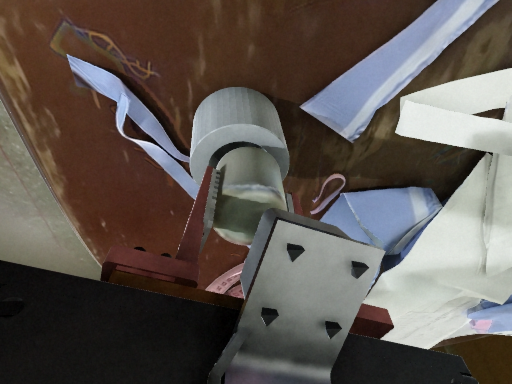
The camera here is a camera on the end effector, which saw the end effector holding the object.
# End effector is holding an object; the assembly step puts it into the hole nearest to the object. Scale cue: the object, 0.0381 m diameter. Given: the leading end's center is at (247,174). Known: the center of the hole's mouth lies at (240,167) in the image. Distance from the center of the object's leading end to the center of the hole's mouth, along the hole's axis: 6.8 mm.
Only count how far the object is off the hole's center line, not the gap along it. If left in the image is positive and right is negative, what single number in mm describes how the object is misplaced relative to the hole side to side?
-4.1 mm

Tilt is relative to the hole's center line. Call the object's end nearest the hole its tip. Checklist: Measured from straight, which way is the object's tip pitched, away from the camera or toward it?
The tip is pitched 11° away from the camera.

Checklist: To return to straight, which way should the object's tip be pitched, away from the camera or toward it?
The tip should be pitched 11° toward the camera.
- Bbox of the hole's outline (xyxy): [208, 141, 272, 190]
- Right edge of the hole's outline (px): (272,164)
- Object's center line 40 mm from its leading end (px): (248,217)
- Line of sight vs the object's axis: 31 deg
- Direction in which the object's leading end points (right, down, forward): [-0.03, -0.56, 0.83]
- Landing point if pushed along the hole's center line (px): (247,167)
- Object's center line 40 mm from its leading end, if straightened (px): (254,227)
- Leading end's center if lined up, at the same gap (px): (241,175)
